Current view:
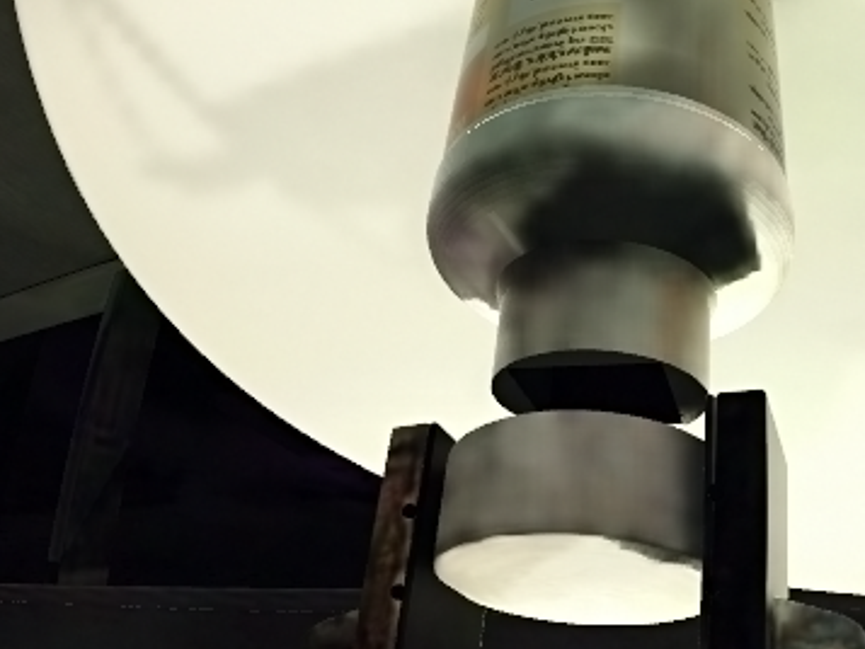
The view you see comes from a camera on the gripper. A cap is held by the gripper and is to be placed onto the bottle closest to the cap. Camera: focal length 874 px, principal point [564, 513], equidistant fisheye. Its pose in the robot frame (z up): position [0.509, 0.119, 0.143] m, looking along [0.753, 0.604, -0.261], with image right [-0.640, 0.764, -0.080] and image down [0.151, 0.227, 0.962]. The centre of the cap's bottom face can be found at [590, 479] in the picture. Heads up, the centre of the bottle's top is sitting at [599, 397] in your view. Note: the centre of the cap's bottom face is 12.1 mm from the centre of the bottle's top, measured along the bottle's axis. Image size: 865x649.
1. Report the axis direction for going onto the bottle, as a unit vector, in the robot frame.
[0.00, 0.00, -1.00]
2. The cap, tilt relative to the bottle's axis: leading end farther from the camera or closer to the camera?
farther
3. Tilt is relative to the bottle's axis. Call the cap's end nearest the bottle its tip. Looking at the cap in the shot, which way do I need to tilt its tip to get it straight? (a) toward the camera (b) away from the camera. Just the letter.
a
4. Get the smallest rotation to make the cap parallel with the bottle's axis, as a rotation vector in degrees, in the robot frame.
[-4, 5, 0]
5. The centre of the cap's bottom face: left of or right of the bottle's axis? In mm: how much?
left, 0.4 mm
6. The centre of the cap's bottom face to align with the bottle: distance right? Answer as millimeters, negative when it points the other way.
+0.4
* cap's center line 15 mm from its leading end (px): [582, 584]
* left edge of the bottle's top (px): [489, 390]
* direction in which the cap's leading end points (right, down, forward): [0.08, -0.93, 0.37]
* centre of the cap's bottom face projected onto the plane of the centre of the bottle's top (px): [596, 397]
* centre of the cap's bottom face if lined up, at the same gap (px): [593, 479]
